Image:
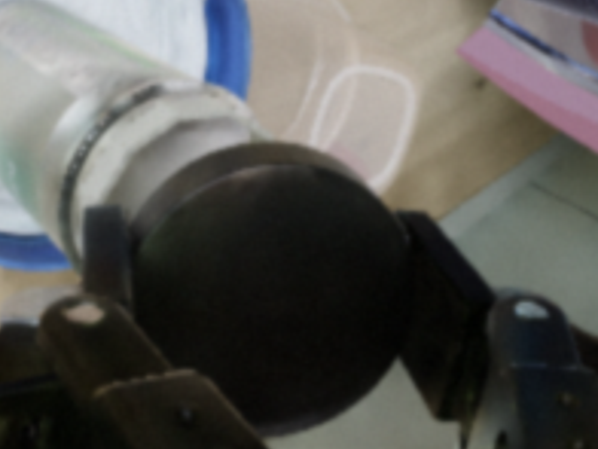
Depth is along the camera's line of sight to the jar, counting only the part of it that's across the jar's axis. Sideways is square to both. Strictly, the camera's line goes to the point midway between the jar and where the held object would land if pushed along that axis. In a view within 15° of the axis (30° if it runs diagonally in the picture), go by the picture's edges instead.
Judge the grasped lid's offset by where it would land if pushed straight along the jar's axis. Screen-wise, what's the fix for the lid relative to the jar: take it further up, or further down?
Take it further up on the screen.

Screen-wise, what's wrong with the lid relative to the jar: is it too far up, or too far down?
It's too far down on the screen.

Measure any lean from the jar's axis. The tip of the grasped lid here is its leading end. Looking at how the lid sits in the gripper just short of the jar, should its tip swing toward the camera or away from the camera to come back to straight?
Its tip should swing 21° toward the camera.

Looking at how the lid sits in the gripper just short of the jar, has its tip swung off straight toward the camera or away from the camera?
Its tip has swung 21° away from the camera.
